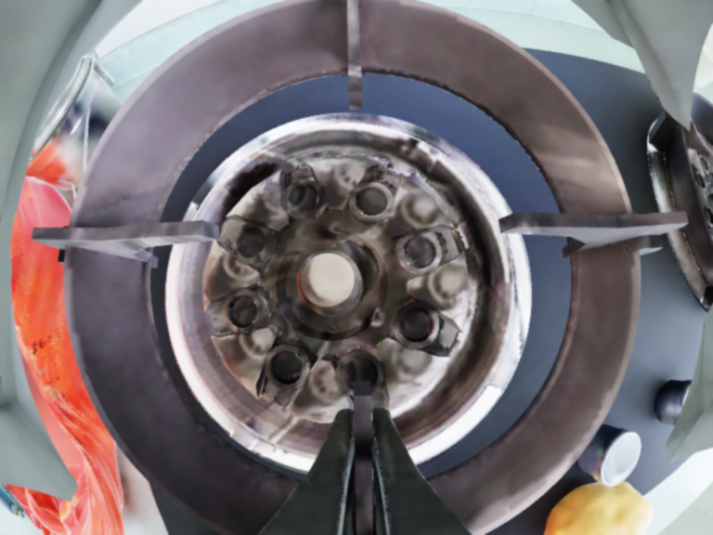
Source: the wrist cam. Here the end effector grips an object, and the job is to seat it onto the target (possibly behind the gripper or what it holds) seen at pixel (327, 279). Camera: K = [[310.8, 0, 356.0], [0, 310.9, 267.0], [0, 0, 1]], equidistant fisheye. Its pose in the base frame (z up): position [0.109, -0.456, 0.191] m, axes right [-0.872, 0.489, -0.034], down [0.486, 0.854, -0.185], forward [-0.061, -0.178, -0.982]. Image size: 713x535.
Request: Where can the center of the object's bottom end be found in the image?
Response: (359, 257)
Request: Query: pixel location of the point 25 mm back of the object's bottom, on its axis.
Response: (359, 241)
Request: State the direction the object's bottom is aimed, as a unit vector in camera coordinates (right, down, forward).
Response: [0.02, 0.19, 0.98]
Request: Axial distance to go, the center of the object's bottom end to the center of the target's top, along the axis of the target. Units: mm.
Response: Hard to tell when looking along the axis: about 12 to 27 mm. A look from the side would help.
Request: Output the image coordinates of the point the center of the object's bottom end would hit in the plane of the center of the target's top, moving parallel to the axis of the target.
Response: (360, 263)
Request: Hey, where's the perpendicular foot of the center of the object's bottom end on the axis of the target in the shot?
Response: (322, 275)
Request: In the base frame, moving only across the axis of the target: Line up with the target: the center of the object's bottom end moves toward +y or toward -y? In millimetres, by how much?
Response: 1.1 mm -y
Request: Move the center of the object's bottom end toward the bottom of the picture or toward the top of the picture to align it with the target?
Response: Down
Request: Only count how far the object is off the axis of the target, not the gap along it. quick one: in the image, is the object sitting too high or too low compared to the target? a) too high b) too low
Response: a
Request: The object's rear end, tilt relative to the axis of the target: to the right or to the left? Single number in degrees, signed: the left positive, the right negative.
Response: -1
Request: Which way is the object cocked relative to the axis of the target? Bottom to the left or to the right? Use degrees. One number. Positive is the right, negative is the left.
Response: -1
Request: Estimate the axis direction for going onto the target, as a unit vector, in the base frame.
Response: [0.00, 0.00, -1.00]
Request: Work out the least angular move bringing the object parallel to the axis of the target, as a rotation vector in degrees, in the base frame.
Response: [0, 1, 0]
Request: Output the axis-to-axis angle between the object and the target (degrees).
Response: 1
